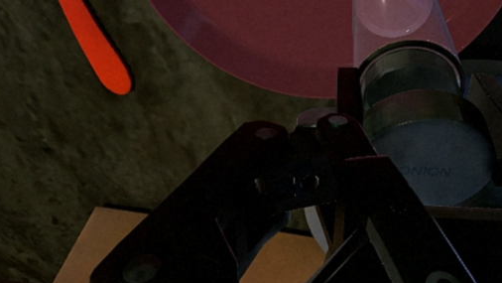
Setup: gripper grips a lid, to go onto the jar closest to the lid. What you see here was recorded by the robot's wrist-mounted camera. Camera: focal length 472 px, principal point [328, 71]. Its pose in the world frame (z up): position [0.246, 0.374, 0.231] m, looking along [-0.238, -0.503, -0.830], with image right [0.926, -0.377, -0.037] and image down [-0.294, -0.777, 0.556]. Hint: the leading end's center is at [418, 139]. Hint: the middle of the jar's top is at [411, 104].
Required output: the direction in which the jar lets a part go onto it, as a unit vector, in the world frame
[0.00, 0.00, -1.00]
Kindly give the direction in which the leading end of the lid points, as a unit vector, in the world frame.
[0.01, 0.09, -1.00]
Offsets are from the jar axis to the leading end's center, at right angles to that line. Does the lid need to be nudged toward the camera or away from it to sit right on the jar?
Away from it
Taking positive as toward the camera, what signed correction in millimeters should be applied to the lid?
-3.9 mm
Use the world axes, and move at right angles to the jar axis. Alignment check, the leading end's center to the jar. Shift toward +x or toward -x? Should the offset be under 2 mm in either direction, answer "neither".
neither
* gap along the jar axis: 23.1 mm
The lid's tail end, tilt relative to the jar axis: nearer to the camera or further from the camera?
further
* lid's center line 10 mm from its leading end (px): [422, 163]
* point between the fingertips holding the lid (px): [408, 95]
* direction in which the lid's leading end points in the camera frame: [0.01, -0.63, 0.78]
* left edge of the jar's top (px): [361, 112]
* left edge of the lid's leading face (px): [352, 149]
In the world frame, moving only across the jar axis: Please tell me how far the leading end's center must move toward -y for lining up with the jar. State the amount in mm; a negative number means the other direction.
3.8
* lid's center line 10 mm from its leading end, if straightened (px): [422, 161]
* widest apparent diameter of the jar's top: 102 px
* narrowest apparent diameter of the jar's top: 79 px
